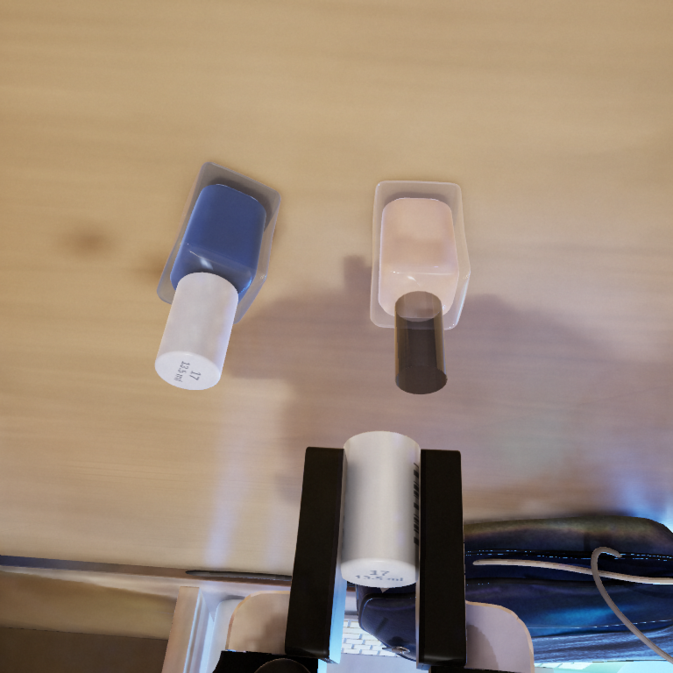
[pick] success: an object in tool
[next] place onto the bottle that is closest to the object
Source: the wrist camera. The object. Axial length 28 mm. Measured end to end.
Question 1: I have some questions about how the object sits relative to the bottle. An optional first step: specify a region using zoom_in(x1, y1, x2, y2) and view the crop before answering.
zoom_in(220, 310, 550, 640)
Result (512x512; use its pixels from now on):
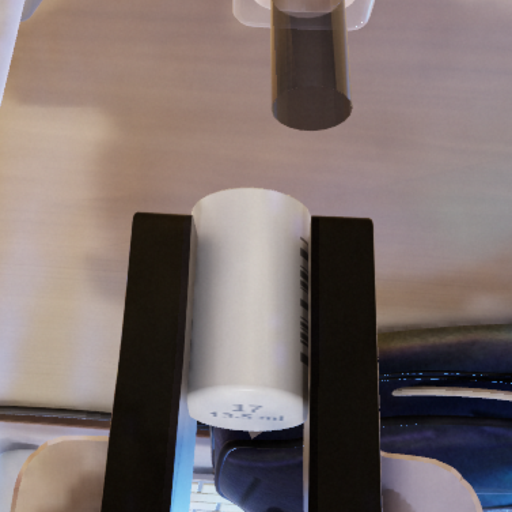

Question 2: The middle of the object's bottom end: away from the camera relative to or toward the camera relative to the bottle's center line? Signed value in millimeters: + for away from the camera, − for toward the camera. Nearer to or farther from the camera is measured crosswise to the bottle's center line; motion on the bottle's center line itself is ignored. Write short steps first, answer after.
Leading end at (250, 216), bottle at (311, 109)
Gap along the axis ≈ 22.4 mm
Pushed straight on, it lands at (251, 90)
Its miss has a component of 19.6 px toward the camera
Scale that way ≈ 3.56 px/mm
Offset = 19.6 / 3.56 = 5.5 mm
=> -5.5
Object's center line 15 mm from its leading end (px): (248, 317)
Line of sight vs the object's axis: 62°
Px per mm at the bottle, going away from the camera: 3.5
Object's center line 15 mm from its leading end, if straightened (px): (249, 317)
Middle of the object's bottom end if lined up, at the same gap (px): (316, 234)
